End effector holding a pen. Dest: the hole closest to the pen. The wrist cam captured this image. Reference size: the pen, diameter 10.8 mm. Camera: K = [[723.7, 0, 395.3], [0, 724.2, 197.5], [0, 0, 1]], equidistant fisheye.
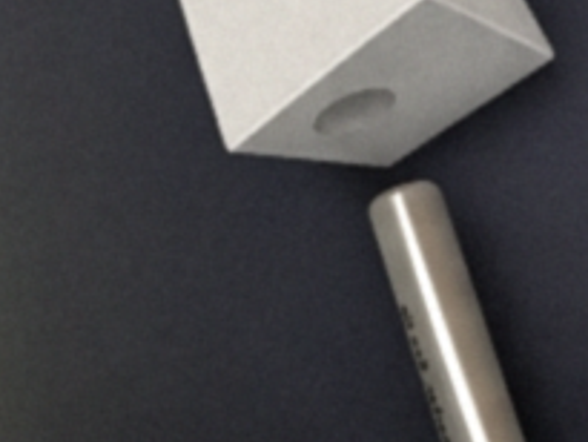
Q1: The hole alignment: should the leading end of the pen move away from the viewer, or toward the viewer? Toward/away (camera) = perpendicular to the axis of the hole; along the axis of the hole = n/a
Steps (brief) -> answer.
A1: Leading end at (402, 194), hole at (354, 112)
Gap along the axis ≈ 13.0 mm
Pushed straight in, it lands at (370, 118)
Its miss has a component of 11.8 px away from the viewer
Scale that way ≈ 2.68 px/mm
Offset = 11.8 / 2.68 = 4.4 mm
=> toward
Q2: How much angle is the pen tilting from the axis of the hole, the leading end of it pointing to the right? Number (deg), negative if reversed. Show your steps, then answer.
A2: Leading end at (402, 194)
30 mm back along its center line: (467, 393)
If it were straight, that would be at (483, 387)
The difference has a component of 17.2 px to the left
At about 7.28 px/mm, that's 17.2 / 7.28 = 2.4 mm
Its back end leans asin(2.4 / 30) = 5° that way, so its leading end points to the right
=> +5
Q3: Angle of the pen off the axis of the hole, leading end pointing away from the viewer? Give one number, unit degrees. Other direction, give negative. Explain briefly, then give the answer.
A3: If it were straight, the pen would be seen about 74° from end-on
It's seen about 74° from end-on
Its back end leans 74 - 74 = 0°
=> 0
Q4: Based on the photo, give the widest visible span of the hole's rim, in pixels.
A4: 88
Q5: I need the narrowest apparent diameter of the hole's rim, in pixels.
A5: 36
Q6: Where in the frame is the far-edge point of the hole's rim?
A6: (361, 127)
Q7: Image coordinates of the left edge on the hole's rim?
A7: (314, 129)
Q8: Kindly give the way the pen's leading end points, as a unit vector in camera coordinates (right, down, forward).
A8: [-0.30, -0.91, 0.28]
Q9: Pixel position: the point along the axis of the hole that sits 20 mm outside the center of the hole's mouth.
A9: (406, 236)
